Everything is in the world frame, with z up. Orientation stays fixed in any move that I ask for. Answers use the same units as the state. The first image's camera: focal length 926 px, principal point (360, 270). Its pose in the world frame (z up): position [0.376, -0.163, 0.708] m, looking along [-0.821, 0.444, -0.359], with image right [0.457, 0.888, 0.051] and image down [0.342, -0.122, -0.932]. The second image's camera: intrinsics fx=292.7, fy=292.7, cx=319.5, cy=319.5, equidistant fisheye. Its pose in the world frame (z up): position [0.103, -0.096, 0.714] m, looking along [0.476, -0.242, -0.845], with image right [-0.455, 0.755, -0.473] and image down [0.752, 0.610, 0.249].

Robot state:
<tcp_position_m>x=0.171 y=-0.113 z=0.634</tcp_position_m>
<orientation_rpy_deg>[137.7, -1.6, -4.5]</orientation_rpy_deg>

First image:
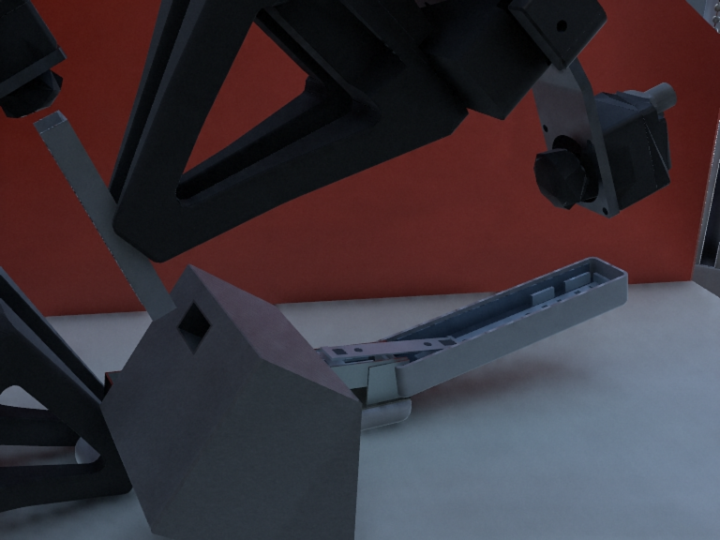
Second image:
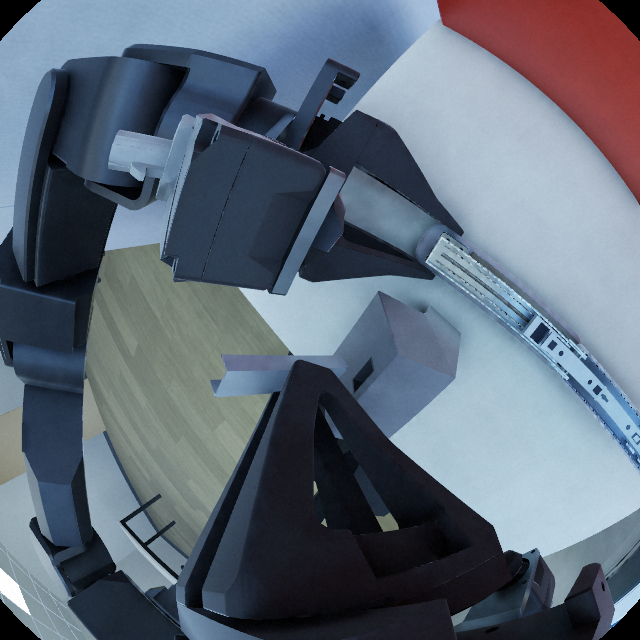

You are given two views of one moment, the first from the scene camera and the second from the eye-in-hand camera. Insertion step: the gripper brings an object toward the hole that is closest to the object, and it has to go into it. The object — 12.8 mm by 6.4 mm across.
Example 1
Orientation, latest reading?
[137.7, -1.6, -4.5]
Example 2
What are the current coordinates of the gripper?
x=0.171 y=-0.113 z=0.634
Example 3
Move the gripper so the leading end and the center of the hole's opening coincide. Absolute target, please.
x=0.169 y=-0.104 z=0.626
